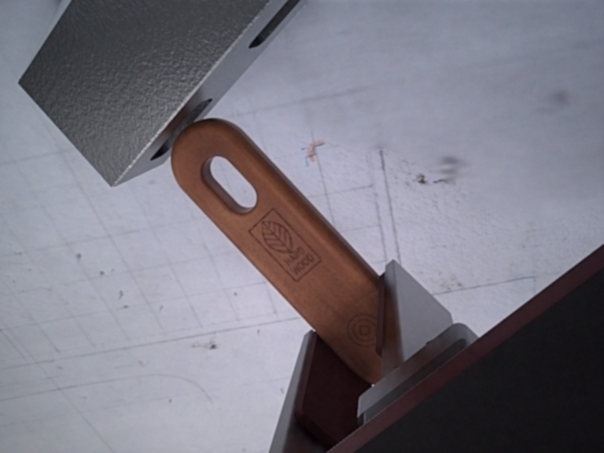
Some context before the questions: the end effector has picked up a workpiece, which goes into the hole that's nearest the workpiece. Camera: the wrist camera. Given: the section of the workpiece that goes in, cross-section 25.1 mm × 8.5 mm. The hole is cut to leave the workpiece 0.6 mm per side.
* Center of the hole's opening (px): (180, 130)
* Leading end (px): (183, 130)
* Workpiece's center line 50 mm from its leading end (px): (302, 256)
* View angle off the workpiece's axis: 80°
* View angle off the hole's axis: 78°
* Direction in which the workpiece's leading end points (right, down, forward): [-0.68, -0.73, -0.04]
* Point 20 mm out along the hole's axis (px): (227, 182)

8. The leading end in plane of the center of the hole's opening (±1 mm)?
Yes
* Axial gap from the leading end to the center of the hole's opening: 0 mm
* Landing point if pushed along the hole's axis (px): (183, 129)
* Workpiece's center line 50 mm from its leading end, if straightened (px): (299, 259)

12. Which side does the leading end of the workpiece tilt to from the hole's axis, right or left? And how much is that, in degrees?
Left, 1°

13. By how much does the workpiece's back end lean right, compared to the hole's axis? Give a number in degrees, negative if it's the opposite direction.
1

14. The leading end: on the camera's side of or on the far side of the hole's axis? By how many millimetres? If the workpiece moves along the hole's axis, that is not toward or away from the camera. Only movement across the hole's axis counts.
Far side, 2 mm

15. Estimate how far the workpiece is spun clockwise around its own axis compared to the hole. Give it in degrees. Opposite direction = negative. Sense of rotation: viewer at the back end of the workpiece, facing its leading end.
10

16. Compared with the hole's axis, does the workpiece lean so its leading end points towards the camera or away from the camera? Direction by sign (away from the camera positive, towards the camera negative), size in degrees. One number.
-1
